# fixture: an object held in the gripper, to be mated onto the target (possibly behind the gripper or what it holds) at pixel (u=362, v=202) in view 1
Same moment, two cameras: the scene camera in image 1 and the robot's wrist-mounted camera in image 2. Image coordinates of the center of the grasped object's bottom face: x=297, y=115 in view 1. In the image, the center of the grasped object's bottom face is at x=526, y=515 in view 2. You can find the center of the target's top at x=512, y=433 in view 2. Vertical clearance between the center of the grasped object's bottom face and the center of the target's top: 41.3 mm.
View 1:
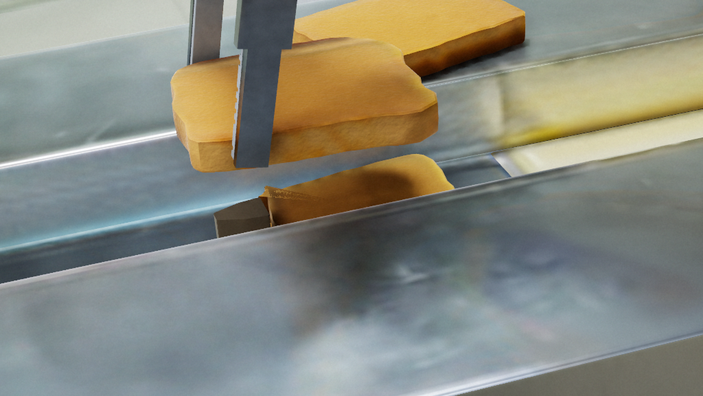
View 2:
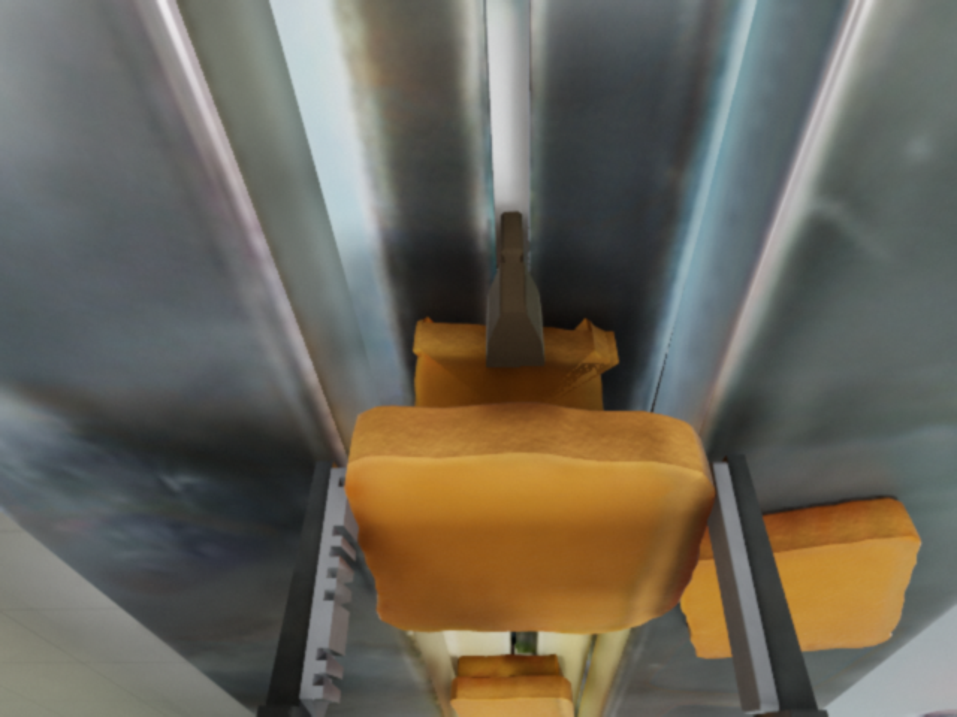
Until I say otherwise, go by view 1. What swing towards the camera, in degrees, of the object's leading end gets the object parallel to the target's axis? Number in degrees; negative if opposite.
0
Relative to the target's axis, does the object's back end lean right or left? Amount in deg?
1° right
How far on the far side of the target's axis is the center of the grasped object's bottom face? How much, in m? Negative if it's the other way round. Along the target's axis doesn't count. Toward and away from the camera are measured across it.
-0.0021
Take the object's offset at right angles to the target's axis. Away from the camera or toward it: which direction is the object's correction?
Away from the camera.
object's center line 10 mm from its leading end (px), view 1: x=295, y=91
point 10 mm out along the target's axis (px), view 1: x=361, y=180
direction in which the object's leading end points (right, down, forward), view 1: [0.06, 0.88, 0.47]
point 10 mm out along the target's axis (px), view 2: x=512, y=459
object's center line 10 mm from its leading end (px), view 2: x=527, y=552
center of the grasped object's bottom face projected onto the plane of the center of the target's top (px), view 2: x=522, y=388
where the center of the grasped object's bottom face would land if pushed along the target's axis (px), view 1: x=307, y=210
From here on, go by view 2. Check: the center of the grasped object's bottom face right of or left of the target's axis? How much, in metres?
0.0033 m right
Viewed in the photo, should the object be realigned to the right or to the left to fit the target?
Left
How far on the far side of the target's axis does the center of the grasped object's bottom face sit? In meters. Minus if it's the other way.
-0.0221
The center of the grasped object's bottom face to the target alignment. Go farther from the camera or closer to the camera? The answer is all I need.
farther
